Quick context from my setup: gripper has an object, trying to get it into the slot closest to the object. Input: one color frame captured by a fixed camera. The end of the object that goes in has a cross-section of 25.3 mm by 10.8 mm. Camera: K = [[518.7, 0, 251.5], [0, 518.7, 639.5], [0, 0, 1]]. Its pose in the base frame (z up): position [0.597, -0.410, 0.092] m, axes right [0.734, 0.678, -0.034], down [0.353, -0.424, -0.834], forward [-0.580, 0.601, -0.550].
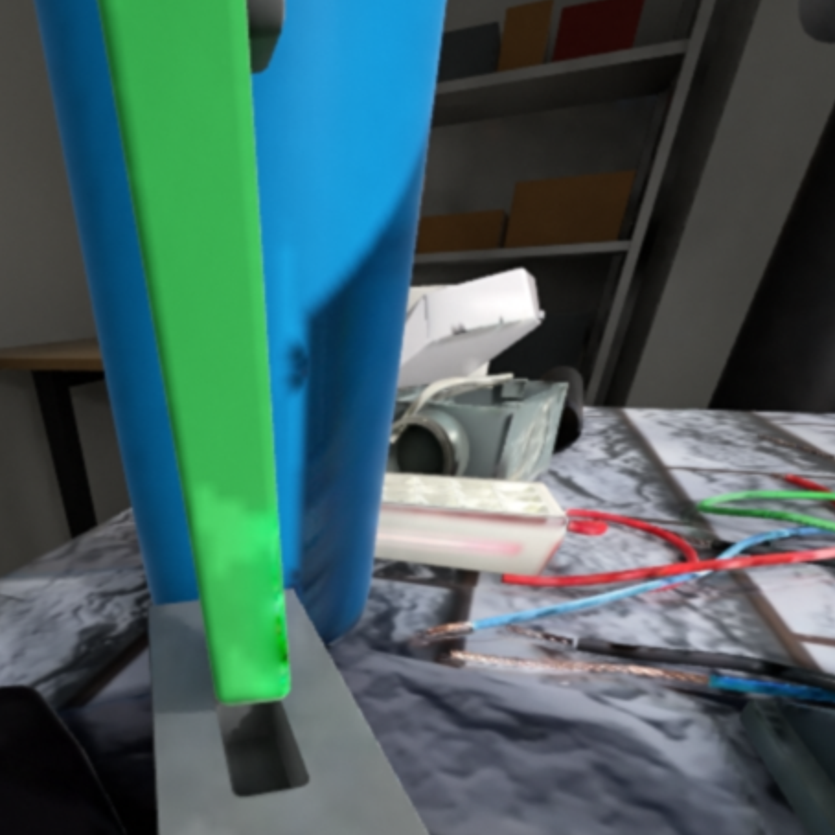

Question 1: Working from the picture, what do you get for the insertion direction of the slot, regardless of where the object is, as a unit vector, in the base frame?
[0.00, 0.00, -1.00]
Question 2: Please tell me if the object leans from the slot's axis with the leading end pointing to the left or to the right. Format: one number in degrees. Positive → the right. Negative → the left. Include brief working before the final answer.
Leading end at x=252, y=686
50 mm back along its center line: x=212, y=349
If it were straight, that would be at x=237, y=347
The difference has a component of 24.9 px to the left
At about 8.66 px/mm, that's 24.9 / 8.66 = 2.9 mm
Its rear end leans asin(2.9 / 50) = 3° that way, so its leading end points to the right
=> 3
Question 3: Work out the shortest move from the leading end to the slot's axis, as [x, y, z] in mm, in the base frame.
[2.9, -2.5, 0.0]
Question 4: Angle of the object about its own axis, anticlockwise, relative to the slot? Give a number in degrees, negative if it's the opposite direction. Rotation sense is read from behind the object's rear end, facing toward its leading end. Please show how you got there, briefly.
Across its leading end, its midline runs from x=220, y=689 to x=283, y=682
Matched to the slot, that would run from x=220, y=692 to x=282, y=680
So it's rolled about 6° clockwise
=> -6
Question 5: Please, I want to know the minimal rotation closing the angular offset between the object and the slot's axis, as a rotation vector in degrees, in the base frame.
[-3, 2, 0]
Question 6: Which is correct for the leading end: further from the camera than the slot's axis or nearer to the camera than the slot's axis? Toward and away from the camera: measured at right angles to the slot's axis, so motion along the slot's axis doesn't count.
Further
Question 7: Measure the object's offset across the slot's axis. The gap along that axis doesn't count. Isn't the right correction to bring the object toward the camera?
Yes
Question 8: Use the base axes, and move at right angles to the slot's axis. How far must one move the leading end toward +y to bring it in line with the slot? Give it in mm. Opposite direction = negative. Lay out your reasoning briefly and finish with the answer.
Move to the right ≈ 0.4 mm, along [0.72, 0.70, 0.00]
Move further from the camera ≈ -3.8 mm, along [-0.70, 0.72, 0.00]
y: 0.4 × 0.7 + -3.8 × 0.72 = -2.5 mm
=> -2.5
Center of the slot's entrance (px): x=256, y=731
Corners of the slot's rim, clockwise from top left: x=211, y=688, x=273, y=679, x=312, y=785, x=233, y=798
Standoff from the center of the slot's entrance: 6.8 mm
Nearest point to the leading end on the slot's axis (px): x=254, y=700
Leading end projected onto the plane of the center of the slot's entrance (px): x=253, y=716
